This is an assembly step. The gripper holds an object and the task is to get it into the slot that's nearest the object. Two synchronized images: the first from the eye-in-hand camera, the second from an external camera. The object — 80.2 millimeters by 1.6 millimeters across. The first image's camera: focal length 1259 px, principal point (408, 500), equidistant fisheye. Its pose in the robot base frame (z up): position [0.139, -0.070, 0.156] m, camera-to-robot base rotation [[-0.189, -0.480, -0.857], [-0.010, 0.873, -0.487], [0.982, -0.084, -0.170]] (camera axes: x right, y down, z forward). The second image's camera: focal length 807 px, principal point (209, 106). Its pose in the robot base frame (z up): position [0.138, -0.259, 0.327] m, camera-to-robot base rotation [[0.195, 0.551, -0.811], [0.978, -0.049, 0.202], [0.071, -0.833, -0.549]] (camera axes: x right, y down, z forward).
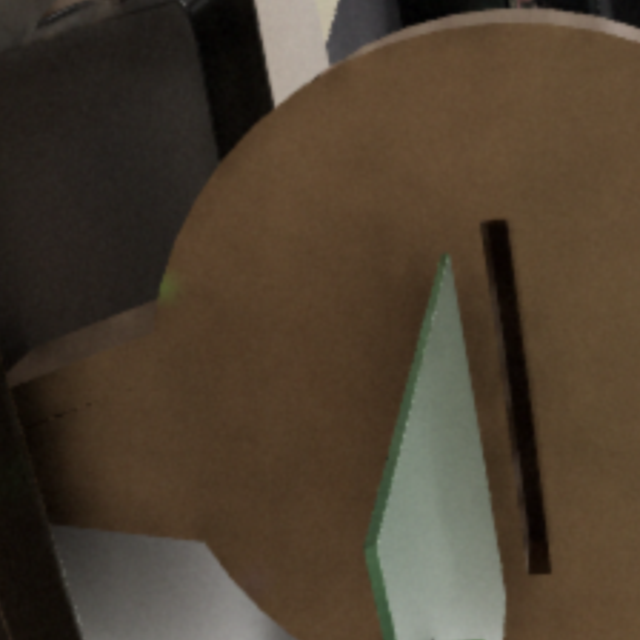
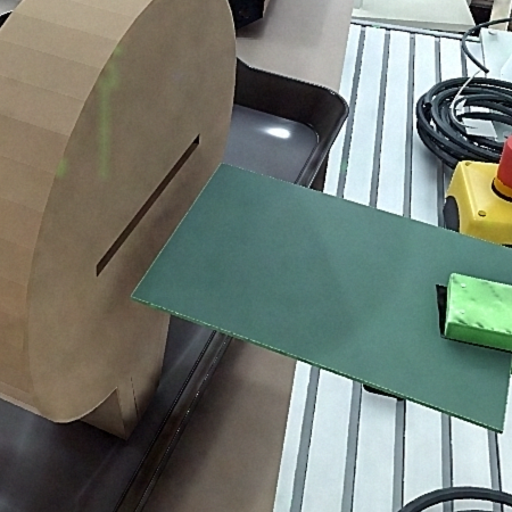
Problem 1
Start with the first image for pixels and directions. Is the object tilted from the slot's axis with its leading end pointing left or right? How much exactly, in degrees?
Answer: left, 1°

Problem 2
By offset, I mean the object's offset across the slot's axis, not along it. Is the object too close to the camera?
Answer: No.

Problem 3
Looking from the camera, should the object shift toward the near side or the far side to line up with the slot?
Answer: Near side

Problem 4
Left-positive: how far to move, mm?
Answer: -8.3 mm

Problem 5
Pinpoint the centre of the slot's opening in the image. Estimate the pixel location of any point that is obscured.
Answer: (518, 407)

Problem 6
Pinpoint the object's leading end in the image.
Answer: (475, 434)

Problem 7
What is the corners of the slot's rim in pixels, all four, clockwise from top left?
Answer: (479, 221), (506, 218), (551, 573), (527, 575)

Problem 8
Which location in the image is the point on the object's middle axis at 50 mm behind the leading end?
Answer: (461, 550)

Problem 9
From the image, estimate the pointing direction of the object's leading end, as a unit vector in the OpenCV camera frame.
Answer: [0.10, -0.45, 0.89]

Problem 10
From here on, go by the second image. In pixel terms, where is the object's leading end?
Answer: (180, 223)

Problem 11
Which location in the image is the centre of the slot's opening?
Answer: (153, 197)

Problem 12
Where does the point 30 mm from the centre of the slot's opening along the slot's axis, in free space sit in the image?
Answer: (229, 223)

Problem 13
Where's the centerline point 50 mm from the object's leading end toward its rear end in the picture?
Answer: (309, 265)

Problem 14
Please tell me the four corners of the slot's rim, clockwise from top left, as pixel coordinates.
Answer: (199, 133), (198, 144), (96, 278), (96, 265)

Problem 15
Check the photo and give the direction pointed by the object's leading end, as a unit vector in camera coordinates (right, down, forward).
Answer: [-0.92, -0.25, 0.30]

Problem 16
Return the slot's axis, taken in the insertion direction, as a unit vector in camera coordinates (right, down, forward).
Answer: [-0.92, -0.27, 0.29]

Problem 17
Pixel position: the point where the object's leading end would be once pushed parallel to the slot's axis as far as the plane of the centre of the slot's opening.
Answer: (153, 214)

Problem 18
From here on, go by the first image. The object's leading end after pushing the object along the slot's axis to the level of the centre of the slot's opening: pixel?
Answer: (479, 414)

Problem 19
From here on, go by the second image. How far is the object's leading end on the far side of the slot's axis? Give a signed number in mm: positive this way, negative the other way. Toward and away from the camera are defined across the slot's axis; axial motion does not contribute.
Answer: +6.5

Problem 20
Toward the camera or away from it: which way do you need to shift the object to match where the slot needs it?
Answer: Toward
